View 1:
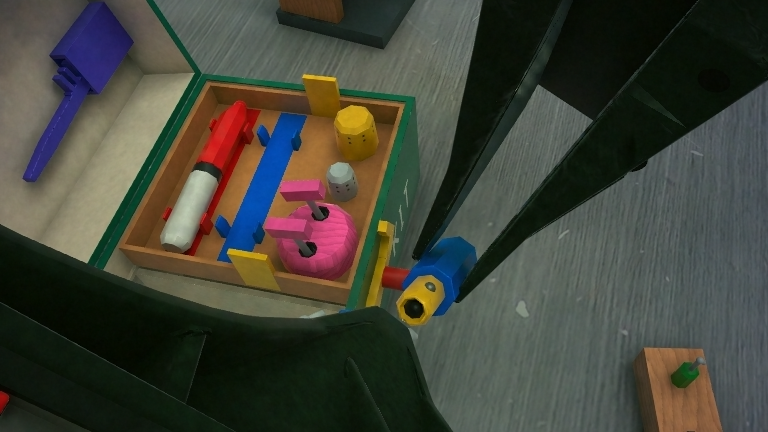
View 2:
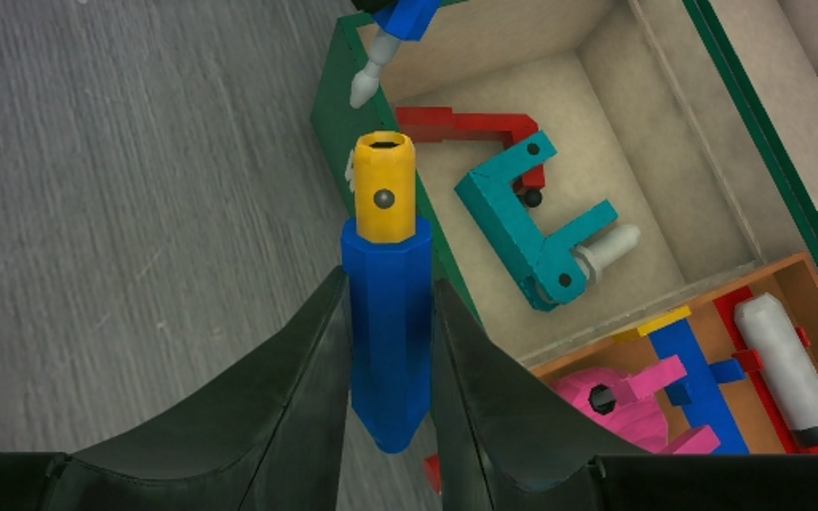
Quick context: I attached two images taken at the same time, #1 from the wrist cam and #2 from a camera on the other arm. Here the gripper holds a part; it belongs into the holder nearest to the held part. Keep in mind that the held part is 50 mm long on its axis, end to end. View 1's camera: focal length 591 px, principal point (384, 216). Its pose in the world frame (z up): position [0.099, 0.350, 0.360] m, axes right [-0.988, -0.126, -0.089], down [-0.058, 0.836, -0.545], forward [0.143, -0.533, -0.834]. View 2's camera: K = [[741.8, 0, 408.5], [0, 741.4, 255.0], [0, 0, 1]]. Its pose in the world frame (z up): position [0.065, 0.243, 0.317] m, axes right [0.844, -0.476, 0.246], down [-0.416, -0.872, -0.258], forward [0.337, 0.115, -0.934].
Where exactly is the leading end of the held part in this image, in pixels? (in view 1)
(415, 336)
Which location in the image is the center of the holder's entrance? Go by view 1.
(412, 310)
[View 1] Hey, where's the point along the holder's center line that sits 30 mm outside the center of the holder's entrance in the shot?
(379, 354)
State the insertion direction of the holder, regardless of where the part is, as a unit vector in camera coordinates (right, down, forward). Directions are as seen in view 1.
[0.32, -0.23, 0.92]
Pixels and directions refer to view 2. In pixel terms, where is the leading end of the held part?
(353, 106)
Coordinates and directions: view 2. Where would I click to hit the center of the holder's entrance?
(384, 140)
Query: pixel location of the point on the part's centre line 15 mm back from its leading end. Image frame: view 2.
(390, 35)
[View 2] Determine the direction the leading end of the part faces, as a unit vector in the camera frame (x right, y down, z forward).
[-0.45, 0.67, 0.59]
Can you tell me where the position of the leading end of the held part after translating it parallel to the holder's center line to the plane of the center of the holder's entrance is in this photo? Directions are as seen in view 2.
(355, 135)
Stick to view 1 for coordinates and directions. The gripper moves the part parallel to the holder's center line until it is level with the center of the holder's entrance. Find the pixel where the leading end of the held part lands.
(420, 329)
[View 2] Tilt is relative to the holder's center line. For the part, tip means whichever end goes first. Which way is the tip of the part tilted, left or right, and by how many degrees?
Left, 28 degrees
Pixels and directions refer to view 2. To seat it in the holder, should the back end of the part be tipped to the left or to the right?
left
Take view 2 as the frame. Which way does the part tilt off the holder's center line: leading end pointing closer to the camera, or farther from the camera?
Farther
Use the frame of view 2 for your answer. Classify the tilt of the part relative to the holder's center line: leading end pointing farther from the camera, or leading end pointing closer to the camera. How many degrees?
14° farther
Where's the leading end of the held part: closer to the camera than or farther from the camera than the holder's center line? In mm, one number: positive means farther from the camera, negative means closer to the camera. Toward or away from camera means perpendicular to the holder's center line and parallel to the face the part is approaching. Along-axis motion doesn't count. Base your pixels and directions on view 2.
+3.8
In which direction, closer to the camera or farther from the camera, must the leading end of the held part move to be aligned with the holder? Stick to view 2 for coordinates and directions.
Closer
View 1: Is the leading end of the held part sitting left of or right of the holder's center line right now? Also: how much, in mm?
2.7 mm right
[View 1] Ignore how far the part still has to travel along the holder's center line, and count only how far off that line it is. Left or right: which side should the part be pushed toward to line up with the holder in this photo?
left
